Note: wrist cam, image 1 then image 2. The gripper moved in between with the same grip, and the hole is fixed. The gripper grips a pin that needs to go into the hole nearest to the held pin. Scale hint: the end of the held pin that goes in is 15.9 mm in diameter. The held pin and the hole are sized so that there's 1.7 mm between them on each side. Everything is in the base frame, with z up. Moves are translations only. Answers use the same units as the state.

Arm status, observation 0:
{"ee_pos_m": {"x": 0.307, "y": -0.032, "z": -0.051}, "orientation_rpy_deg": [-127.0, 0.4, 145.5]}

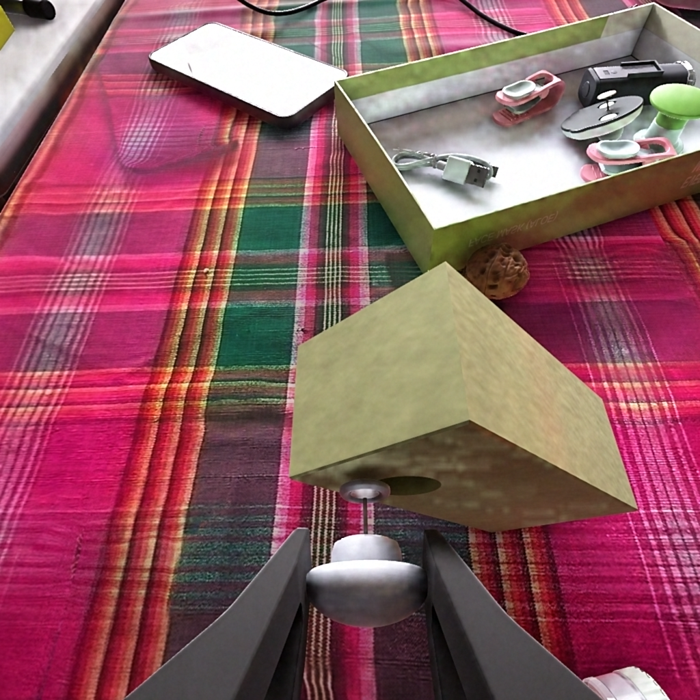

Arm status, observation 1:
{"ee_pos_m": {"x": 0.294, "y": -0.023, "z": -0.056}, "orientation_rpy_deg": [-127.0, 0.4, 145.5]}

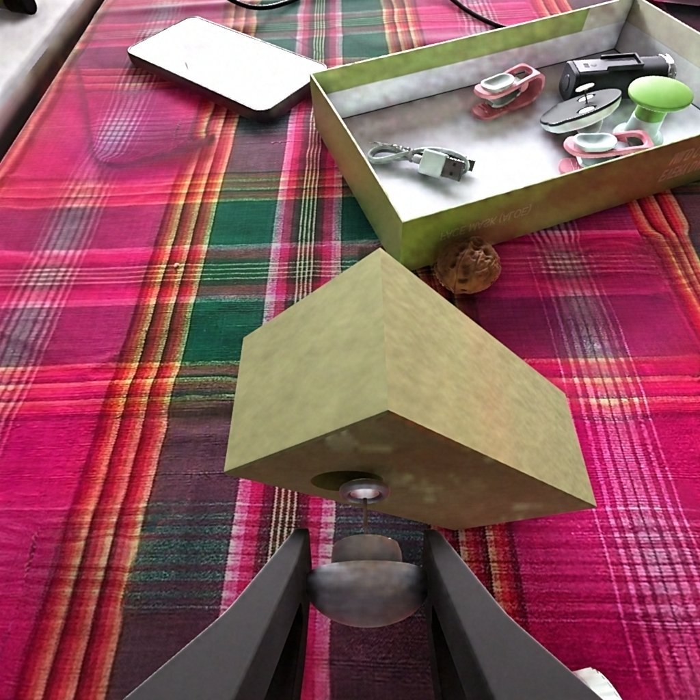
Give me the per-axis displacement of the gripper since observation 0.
{"x": -0.013, "y": 0.009, "z": -0.005}
